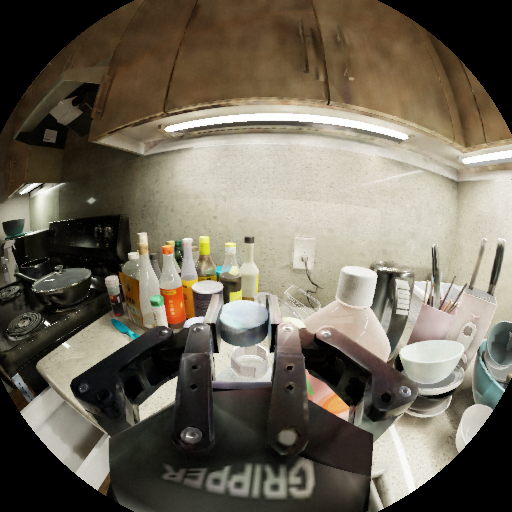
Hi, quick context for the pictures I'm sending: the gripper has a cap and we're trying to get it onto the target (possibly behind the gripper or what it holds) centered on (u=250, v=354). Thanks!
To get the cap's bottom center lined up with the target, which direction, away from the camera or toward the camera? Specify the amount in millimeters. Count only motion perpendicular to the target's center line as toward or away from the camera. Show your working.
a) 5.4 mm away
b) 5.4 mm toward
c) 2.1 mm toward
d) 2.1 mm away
Bottom at (243, 330), target at (250, 354)
Gap along the axis ≈ 19.7 mm
Pushed straight on, it lands at (243, 352)
Its miss has a component of 1.9 px away from the camera
Scale that way ≈ 0.92 px/mm
Offset = 1.9 / 0.92 = 2.1 mm
=> c

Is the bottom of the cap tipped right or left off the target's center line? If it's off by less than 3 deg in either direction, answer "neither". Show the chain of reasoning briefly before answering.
Bottom at (243, 330)
10 mm back along its center line: (243, 318)
If it were straight, that would be at (243, 317)
The difference has a component of 0.1 px left
At about 1.59 px/mm, that's 0.1 / 1.59 = 0.1 mm
Its top leans asin(0.1 / 10) = 1° that way, so its bottom points right
=> neither

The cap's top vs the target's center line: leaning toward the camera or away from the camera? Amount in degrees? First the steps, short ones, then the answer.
If it were straight, the cap would be seen about 55° from end-on
It's seen about 50° from end-on
Its top leans 55 - 50 = 5° toward the camera, so its bottom points away from the camera
=> Toward, 5 deg

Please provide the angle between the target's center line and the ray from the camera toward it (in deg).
48 deg

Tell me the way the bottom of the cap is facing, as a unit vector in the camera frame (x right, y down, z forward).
[-0.03, 0.95, 0.31]

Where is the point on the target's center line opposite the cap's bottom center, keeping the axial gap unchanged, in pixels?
(250, 332)
